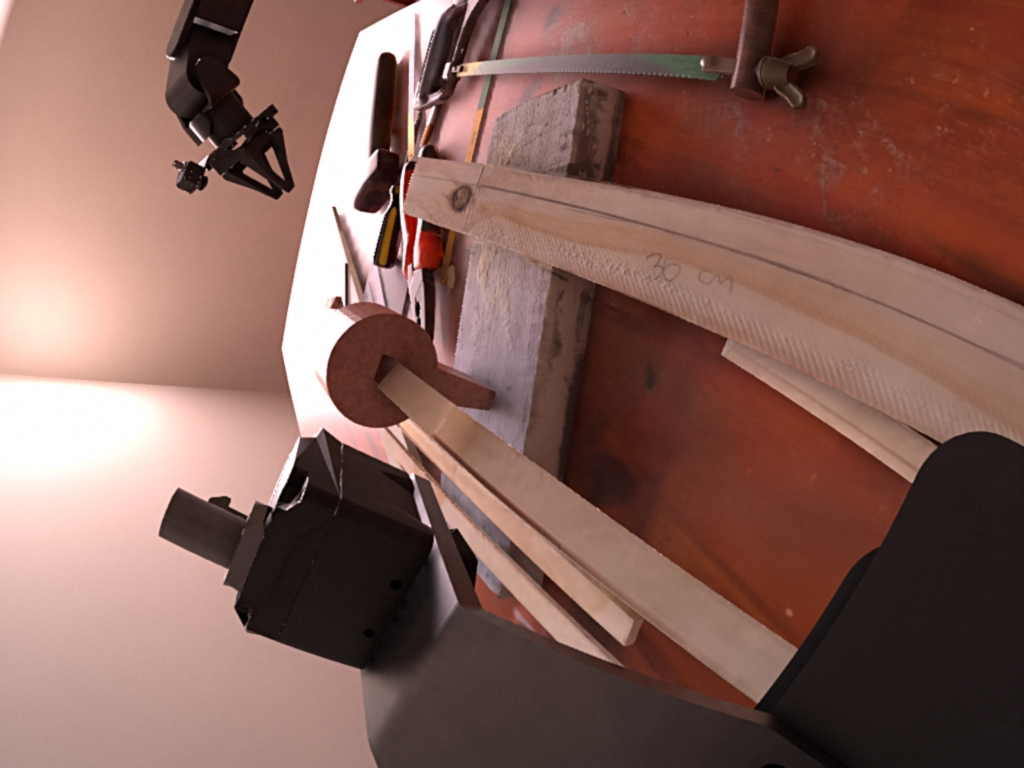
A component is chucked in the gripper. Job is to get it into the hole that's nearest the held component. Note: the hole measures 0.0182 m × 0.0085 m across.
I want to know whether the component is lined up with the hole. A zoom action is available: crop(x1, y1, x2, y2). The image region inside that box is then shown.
crop(350, 310, 450, 410)
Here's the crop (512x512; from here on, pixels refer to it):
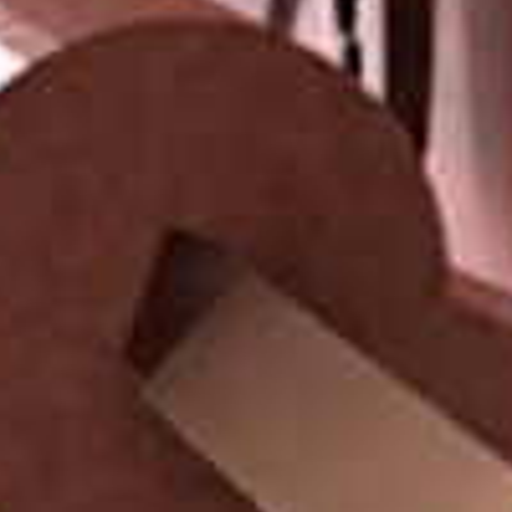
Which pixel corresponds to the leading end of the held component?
(209, 344)
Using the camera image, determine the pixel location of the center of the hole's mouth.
(174, 320)
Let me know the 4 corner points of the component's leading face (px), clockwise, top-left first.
(247, 265), (283, 304), (172, 422), (133, 384)
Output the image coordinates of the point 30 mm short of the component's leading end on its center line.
(345, 459)
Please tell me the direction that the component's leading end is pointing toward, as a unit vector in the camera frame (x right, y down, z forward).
[-0.60, -0.36, 0.72]
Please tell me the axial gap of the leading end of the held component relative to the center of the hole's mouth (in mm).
0.6 mm
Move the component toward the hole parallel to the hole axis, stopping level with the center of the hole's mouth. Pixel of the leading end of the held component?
(207, 342)
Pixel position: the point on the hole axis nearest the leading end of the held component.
(176, 322)
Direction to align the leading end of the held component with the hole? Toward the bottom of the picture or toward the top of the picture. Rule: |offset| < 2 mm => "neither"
Up
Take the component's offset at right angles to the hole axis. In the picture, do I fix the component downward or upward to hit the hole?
Fix it upward in the picture.
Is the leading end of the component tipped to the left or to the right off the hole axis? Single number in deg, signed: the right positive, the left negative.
-6.0
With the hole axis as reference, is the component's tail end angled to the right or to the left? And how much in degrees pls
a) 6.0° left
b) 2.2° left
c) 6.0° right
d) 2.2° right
c
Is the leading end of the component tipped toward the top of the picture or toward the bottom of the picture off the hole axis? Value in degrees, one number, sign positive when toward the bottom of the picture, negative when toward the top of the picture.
-6.1
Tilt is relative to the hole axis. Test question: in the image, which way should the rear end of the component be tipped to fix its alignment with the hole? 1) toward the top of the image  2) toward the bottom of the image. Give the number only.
1
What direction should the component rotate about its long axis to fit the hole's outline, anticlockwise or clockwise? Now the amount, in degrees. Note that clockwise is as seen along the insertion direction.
Anticlockwise, 27.8°
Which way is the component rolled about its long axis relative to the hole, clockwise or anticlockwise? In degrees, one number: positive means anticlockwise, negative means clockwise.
-27.8
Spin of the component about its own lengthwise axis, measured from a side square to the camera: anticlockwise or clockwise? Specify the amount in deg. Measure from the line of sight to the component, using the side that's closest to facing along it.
Clockwise, 4.4°
